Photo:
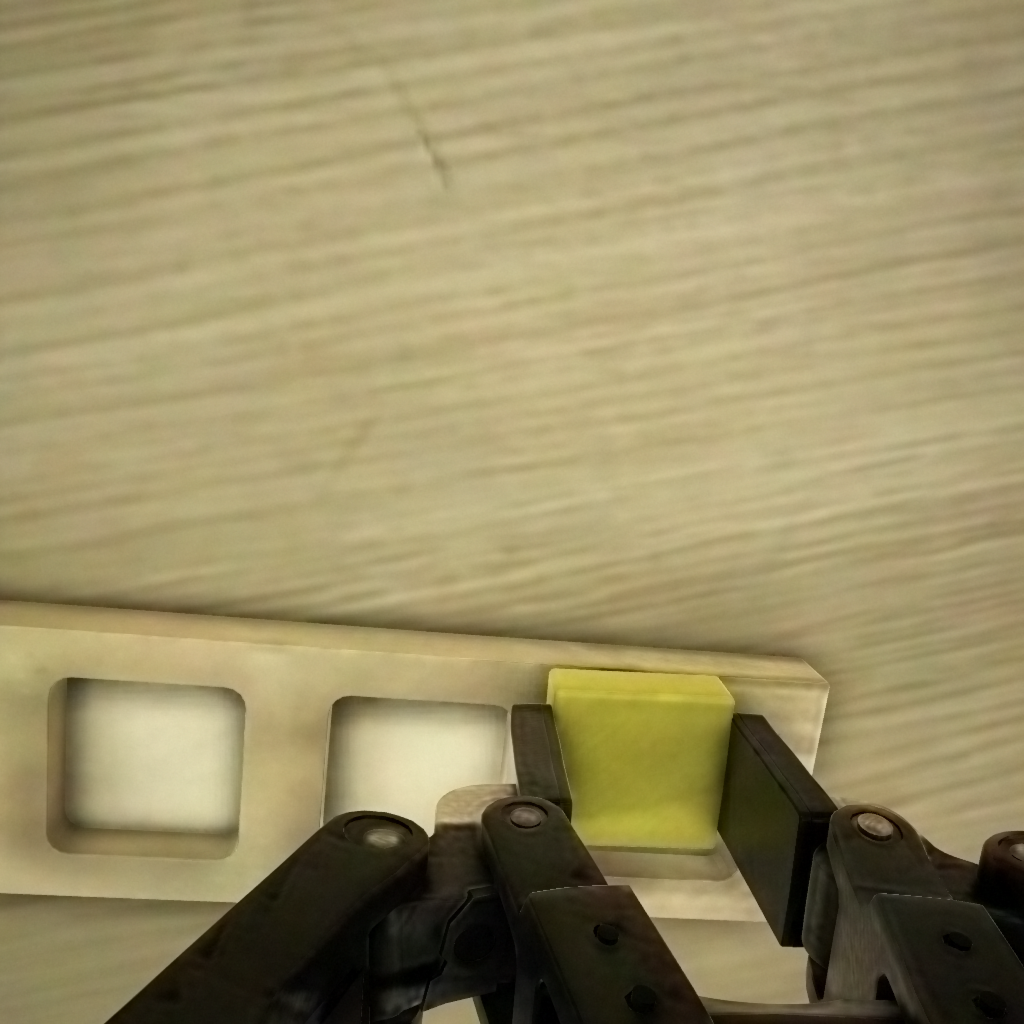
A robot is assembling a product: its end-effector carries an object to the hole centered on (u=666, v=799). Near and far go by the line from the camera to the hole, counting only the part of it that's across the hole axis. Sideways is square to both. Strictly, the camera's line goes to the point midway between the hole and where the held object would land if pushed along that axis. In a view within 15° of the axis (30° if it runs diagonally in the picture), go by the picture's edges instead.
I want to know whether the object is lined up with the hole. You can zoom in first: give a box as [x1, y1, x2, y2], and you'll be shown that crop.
[310, 460, 820, 970]
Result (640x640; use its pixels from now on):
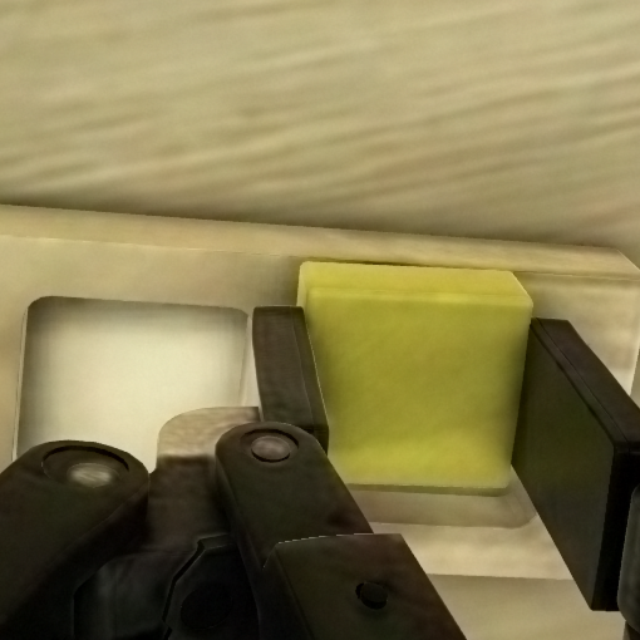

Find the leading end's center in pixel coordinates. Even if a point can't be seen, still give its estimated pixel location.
(397, 356)

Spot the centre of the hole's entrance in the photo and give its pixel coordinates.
(447, 425)

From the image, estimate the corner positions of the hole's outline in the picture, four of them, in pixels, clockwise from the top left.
(354, 313), (572, 328), (535, 530), (325, 521)

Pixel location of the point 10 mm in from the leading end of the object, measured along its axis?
(410, 389)

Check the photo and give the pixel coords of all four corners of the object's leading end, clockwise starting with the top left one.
(299, 258), (513, 268), (489, 450), (283, 443)

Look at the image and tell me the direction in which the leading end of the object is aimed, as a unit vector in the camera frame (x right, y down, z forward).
[-0.06, -0.21, 0.97]

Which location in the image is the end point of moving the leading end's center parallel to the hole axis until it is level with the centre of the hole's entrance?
(384, 330)

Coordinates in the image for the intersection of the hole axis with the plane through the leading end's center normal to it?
(463, 456)

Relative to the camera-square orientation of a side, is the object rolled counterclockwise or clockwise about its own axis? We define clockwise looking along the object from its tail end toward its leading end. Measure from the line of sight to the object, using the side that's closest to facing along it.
clockwise

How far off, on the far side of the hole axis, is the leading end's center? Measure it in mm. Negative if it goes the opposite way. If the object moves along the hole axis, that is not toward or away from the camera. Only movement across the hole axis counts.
-20

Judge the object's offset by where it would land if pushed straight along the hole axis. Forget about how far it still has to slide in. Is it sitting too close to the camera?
Yes

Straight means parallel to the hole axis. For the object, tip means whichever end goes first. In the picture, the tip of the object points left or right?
right

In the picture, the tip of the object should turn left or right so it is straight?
left

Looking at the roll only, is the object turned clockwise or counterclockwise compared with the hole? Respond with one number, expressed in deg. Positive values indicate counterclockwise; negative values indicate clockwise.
2

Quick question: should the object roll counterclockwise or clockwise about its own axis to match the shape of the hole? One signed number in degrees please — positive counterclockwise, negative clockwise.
-2
